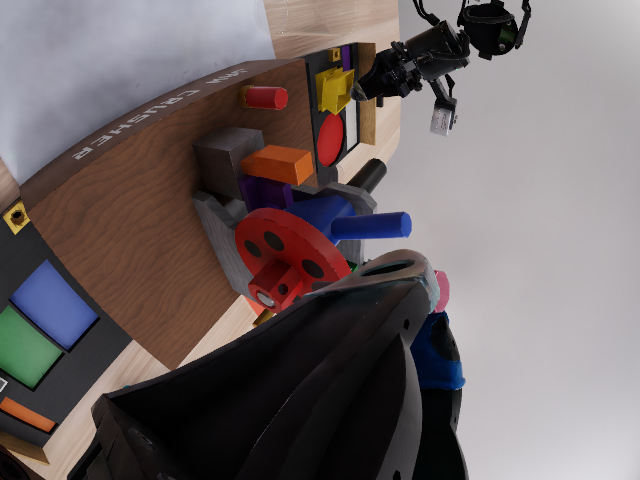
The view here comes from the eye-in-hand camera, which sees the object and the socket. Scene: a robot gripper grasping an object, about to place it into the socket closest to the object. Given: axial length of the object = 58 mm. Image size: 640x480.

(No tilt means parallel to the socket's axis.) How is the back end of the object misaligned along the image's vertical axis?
Tilted down
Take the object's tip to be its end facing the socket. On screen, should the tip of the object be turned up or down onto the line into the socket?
down
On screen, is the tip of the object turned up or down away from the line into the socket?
up
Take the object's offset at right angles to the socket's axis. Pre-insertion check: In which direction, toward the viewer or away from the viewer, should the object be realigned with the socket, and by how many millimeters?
Away from the viewer, 3 mm
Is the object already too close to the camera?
Yes
